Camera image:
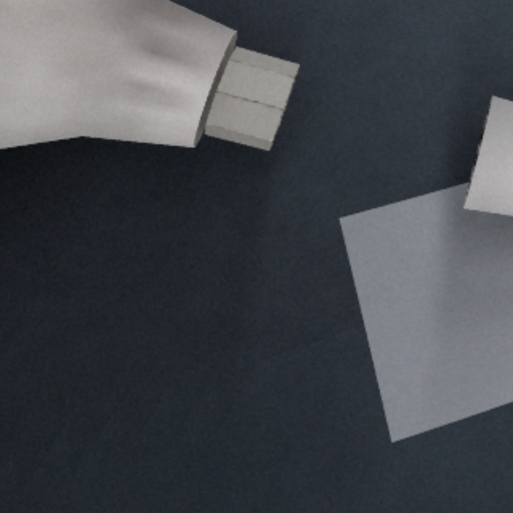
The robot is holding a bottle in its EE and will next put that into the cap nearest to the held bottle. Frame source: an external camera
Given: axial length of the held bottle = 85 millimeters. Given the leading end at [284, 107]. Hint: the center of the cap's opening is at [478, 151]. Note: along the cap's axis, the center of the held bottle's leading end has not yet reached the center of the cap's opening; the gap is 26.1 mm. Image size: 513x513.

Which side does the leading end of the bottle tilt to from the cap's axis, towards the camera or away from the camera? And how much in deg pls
7.8 degrees away

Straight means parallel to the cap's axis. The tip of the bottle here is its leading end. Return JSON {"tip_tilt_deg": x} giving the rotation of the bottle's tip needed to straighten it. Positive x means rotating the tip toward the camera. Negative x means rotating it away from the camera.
{"tip_tilt_deg": 7.8}

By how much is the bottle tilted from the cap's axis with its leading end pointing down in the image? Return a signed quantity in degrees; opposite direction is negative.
+2.7

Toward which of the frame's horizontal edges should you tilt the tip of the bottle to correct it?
Toward the top edge

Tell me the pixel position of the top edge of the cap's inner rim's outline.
[490, 103]

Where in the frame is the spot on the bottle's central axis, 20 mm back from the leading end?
[124, 64]

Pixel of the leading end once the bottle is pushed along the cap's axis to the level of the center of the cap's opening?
[478, 150]
